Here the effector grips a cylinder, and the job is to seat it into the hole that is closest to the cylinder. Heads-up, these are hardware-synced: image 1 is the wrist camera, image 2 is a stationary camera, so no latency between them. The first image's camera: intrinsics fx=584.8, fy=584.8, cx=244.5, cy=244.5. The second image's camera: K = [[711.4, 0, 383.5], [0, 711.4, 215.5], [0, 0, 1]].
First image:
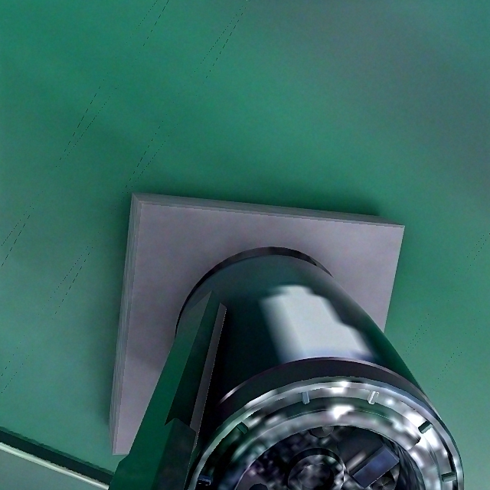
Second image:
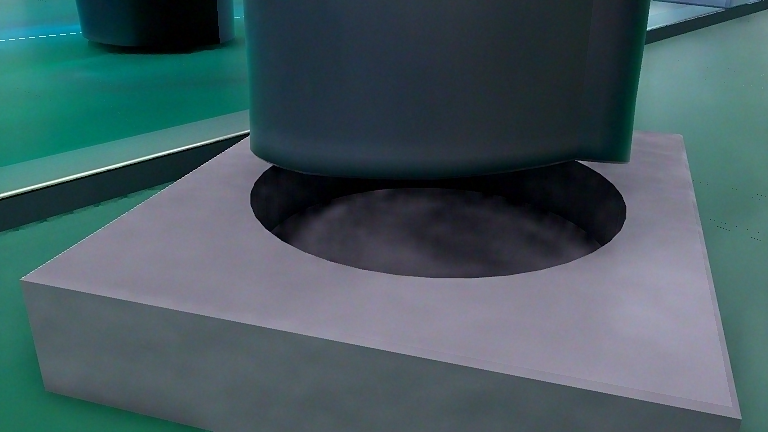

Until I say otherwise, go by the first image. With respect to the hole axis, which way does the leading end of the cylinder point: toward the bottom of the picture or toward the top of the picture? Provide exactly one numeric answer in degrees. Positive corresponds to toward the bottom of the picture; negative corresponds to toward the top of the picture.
-1
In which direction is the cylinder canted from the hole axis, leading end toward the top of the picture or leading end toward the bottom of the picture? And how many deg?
up, 1°
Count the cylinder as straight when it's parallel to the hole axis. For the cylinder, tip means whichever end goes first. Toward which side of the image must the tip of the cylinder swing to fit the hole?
Left
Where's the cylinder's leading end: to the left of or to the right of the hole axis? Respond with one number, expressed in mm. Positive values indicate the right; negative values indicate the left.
-0.7
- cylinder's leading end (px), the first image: (268, 341)
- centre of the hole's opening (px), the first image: (264, 334)
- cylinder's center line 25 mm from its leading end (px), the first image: (279, 373)
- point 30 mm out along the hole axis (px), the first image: (292, 368)
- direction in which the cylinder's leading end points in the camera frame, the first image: [-0.11, -0.26, 0.96]
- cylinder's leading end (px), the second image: (436, 155)
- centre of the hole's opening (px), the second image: (435, 188)
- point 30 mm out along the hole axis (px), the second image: (442, 28)
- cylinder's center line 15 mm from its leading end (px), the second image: (439, 74)
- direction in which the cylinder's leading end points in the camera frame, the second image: [-0.02, 0.97, 0.24]
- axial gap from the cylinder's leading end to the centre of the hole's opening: 6.5 mm
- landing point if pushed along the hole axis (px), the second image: (434, 187)
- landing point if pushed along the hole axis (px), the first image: (262, 335)
